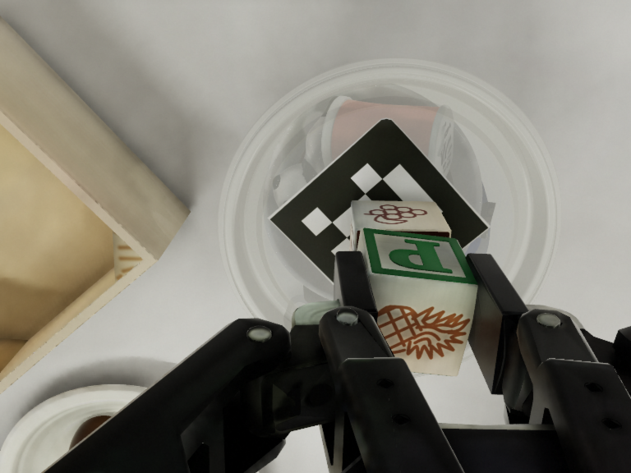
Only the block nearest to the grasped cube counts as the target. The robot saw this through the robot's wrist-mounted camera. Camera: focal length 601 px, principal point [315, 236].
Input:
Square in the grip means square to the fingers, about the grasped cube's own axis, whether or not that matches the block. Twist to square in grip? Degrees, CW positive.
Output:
-6°

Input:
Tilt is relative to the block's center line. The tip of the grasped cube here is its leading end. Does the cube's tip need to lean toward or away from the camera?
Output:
It needs to lean away from the camera.

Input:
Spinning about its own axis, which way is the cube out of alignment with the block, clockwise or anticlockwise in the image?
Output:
It's out clockwise.

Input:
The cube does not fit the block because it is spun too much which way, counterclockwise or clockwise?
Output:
clockwise

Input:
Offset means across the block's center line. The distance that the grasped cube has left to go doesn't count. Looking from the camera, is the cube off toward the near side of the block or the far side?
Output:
Near side
